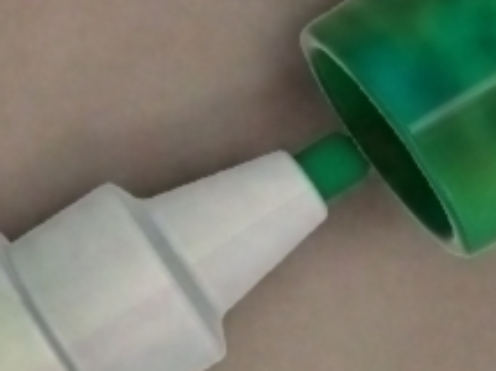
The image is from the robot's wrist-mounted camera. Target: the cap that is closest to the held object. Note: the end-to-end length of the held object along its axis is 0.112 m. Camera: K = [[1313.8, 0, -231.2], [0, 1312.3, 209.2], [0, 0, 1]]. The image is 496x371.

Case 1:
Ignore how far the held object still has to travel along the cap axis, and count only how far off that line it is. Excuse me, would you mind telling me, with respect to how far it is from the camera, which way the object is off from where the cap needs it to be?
Too far from the camera
